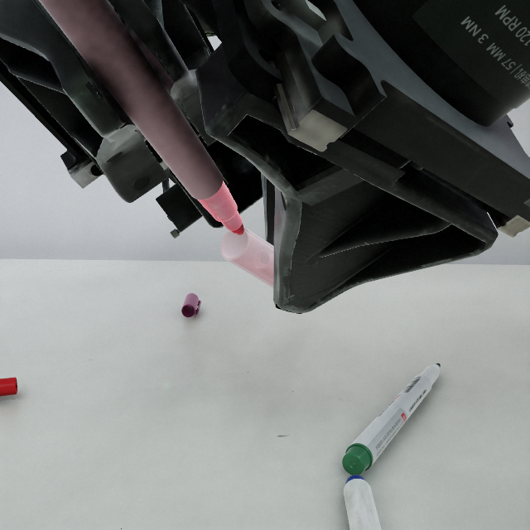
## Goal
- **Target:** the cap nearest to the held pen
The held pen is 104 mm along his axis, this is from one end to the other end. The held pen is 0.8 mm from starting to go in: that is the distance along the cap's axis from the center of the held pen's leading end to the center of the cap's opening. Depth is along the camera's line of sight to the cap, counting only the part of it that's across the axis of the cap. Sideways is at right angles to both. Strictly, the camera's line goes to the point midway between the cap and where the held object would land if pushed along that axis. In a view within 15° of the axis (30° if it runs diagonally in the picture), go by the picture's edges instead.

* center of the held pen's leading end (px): (241,233)
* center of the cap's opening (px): (234,242)
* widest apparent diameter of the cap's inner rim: 32 px
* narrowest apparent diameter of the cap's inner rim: 23 px
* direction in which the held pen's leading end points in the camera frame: [0.37, 0.51, 0.78]
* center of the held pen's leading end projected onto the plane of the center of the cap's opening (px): (243,233)
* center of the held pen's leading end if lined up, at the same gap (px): (233,242)
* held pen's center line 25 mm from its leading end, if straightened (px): (192,200)
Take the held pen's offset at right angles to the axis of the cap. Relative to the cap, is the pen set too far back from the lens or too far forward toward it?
Too far forward toward the lens, 1.1 mm.
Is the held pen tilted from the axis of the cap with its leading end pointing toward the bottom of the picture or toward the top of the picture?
down
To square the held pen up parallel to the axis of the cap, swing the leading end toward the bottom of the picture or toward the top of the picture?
up
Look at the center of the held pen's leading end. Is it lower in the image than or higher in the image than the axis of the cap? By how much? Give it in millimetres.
higher, 4.1 mm
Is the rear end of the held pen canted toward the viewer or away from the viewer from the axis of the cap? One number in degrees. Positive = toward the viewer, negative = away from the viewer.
5
